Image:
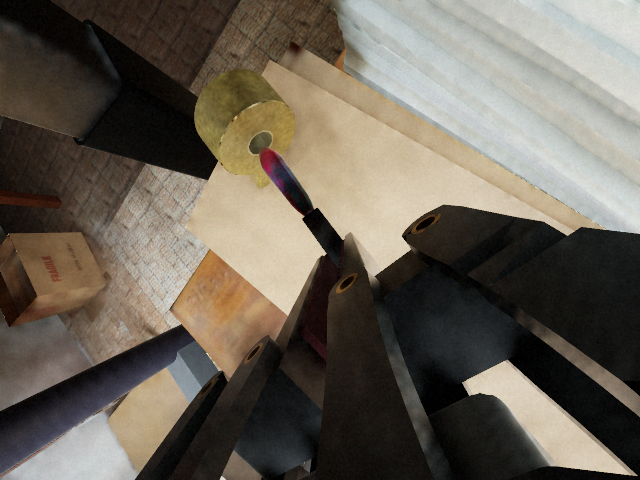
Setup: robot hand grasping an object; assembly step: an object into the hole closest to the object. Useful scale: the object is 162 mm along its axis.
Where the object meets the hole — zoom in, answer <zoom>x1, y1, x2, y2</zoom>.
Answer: <zoom>190, 110, 310, 230</zoom>
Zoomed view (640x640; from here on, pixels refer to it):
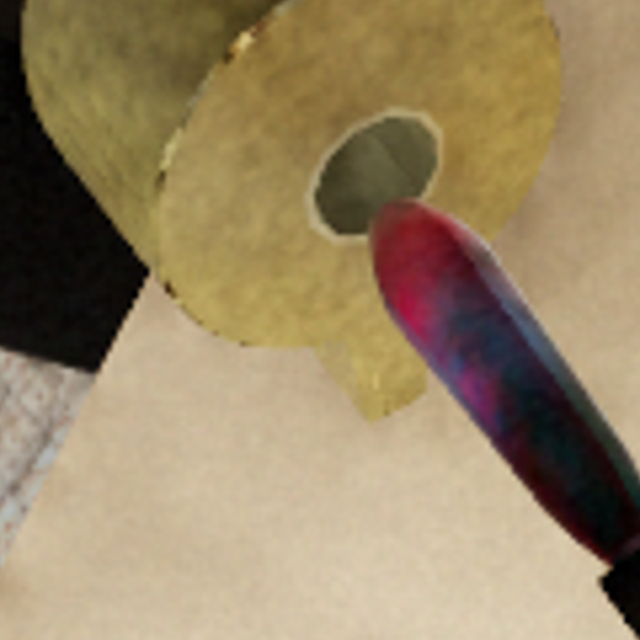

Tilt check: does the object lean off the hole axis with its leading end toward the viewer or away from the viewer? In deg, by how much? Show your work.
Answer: If it were straight, the object would be seen about 57° from end-on
It's seen about 47° from end-on
Its back end leans 57 - 47 = 10° toward the viewer, so its leading end points away from the viewer
Final answer: Away, 10 degrees

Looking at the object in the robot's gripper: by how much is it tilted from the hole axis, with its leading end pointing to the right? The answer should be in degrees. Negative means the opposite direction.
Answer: +2

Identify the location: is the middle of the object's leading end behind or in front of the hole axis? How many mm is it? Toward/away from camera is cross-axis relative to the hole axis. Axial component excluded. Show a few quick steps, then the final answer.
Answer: Leading end at [399, 228], hole at [377, 179]
Gap along the axis ≈ 9.7 mm
Pushed straight in, it lands at [359, 178]
Its miss has a component of 12.7 px toward the viewer
Scale that way ≈ 4.71 px/mm
Offset = 12.7 / 4.71 = 2.7 mm
Final answer: In front, 2.7 mm

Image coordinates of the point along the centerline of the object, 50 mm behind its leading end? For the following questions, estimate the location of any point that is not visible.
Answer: [592, 487]

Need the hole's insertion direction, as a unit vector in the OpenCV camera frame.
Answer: [-0.62, -0.78, 0.13]

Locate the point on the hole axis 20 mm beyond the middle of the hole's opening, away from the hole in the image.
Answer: [460, 281]

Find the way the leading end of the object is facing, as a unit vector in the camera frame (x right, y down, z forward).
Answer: [-0.56, -0.77, 0.30]
